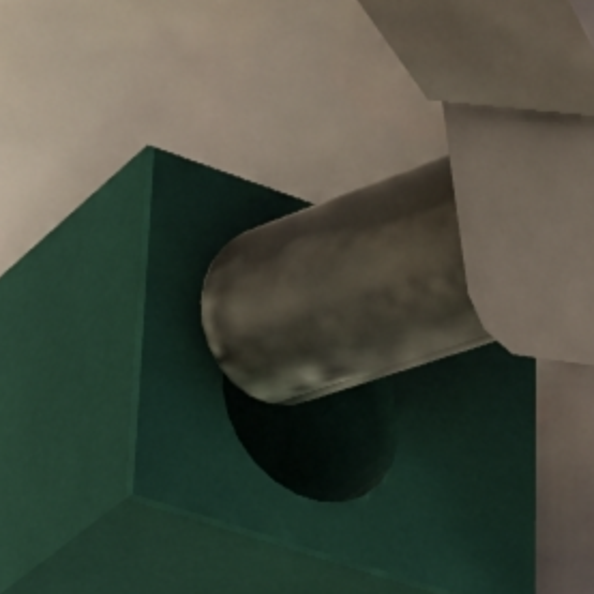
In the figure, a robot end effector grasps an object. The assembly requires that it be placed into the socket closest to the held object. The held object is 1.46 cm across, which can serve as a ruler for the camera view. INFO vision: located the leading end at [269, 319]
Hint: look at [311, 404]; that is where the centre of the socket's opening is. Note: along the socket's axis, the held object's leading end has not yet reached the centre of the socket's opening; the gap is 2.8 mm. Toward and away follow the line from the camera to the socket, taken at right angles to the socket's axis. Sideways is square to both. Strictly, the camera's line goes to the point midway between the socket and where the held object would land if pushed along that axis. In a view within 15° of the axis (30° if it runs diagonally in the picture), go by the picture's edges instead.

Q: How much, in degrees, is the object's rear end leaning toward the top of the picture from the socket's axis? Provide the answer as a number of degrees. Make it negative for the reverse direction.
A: -12
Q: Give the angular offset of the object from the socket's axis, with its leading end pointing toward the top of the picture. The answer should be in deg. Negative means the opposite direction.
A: 12
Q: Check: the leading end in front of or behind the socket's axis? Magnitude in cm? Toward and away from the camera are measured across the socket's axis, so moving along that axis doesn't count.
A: in front, 0.05 cm
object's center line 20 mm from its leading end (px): [424, 264]
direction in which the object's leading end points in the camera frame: [-0.62, 0.20, 0.76]
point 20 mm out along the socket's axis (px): [447, 303]
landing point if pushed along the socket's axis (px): [251, 333]
